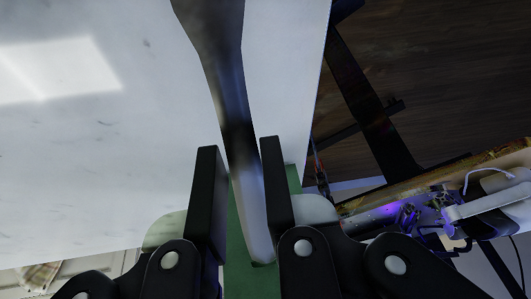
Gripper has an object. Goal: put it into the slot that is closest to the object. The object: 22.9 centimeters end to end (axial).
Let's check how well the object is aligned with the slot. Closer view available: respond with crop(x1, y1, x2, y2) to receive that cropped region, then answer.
crop(190, 160, 320, 290)
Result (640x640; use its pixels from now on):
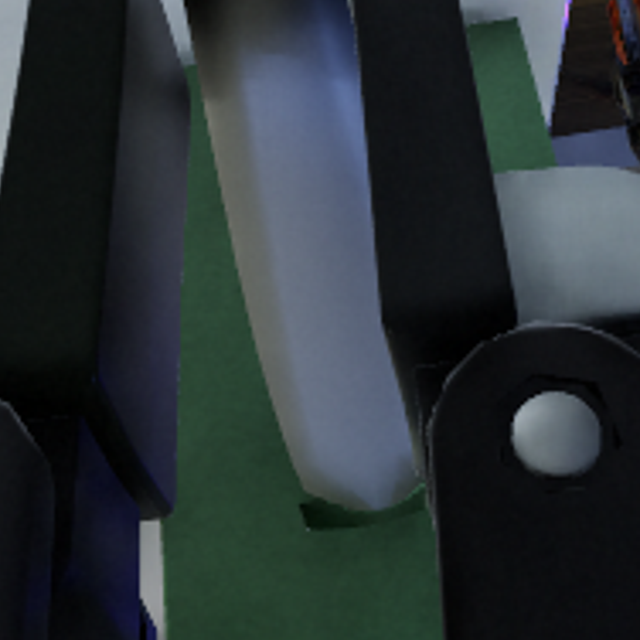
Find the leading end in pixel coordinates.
[376, 499]
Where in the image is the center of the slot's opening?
[364, 509]
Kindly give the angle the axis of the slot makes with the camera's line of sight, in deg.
12°
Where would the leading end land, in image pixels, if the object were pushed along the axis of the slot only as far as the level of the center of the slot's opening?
[382, 542]
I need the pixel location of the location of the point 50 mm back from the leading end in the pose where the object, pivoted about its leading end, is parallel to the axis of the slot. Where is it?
[358, 370]
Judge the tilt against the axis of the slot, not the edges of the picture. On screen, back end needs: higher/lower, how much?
Lower, 16°
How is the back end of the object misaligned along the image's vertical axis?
Tilted up
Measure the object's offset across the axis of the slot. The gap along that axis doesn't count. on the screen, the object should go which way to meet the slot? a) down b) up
b
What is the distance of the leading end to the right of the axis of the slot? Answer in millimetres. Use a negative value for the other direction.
2
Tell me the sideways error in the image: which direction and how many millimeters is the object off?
Right, 2 mm
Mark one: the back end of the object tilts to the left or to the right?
left
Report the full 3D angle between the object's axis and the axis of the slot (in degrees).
17°
